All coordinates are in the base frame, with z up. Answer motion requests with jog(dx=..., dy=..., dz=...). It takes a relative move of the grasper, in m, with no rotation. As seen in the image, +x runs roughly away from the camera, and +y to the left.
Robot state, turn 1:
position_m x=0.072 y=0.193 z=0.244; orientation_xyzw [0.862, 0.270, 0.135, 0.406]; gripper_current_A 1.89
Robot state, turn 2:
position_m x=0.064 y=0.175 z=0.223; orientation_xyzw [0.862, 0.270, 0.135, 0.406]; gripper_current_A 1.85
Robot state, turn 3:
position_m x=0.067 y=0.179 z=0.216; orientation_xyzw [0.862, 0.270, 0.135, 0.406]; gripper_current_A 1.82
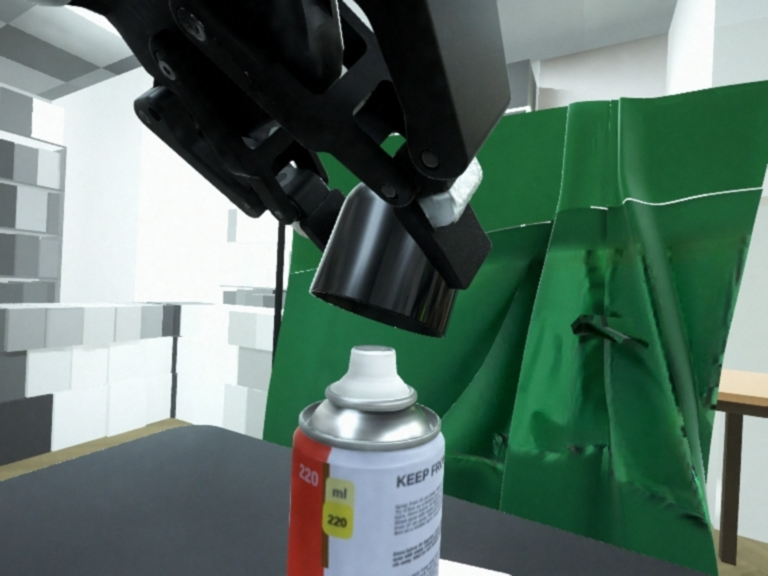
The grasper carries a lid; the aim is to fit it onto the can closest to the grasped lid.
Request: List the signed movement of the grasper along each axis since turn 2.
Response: x=0.003 y=0.004 z=-0.007
